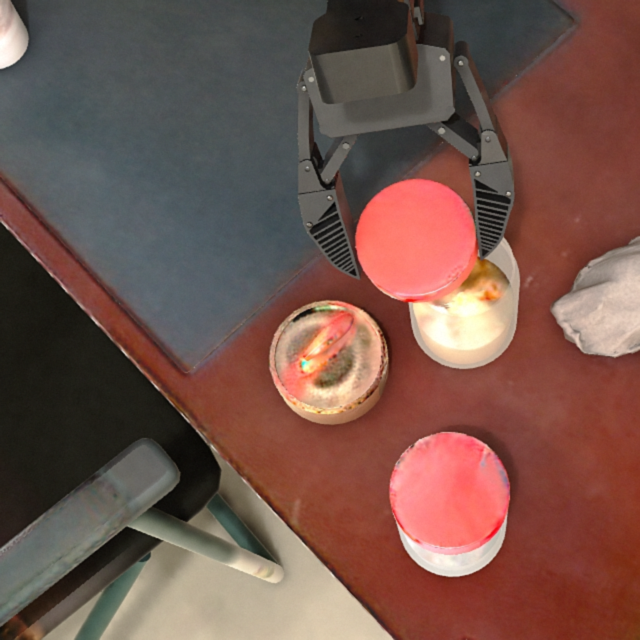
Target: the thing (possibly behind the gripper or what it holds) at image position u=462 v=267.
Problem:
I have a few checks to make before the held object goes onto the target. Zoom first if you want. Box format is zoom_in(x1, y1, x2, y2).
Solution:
zoom_in(270, 100, 600, 430)
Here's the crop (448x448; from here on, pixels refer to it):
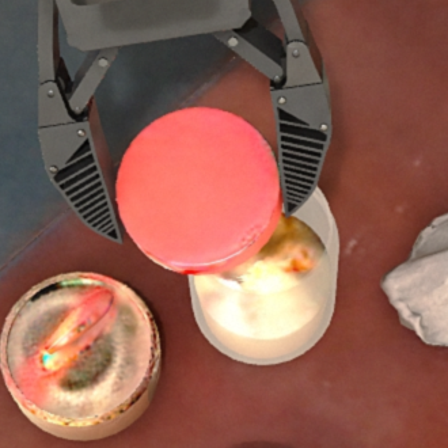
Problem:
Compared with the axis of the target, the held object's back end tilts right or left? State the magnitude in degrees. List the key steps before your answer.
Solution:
Bottom at [201, 194]
10 mm back along its center line: [198, 189]
If it were straight, that would be at [201, 186]
The difference has a component of 2.3 px left
At about 2.3 px/mm, that's 2.3 / 2.3 = 1.0 mm
Its back end leans asin(1.0 / 10) = 6° that way, so its bottom points right
Answer: left, 6 degrees
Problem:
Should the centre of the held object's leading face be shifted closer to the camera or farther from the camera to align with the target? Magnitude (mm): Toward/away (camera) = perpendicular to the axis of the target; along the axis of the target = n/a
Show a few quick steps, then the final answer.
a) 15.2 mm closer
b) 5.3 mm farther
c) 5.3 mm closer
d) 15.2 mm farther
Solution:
Bottom at [201, 194], target at [261, 226]
Gap along the axis ≈ 31.6 mm
Pushed straight on, it lands at [204, 220]
Its miss has a component of 10.9 px farther from the camera
Scale that way ≈ 2.07 px/mm
Offset = 10.9 / 2.07 = 5.3 mm
Answer: c
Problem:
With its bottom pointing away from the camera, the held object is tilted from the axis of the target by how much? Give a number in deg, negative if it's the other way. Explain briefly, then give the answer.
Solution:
Bottom at [201, 194]
10 mm back along its center line: [198, 189]
If it were straight, that would be at [201, 186]
The difference has a component of 2.5 px closer to the camera
At about 2.14 px/mm, that's 2.5 / 2.14 = 1.2 mm
Its back end leans asin(1.2 / 10) = 7° that way, so its bottom points farther from the camera
Answer: 7
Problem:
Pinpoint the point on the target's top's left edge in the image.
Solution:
[189, 231]
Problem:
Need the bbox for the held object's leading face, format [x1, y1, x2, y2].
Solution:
[121, 116, 283, 275]
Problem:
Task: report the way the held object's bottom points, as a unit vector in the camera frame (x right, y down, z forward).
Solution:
[0.19, 0.19, 0.96]
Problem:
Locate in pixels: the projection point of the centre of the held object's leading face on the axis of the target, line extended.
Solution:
[260, 202]
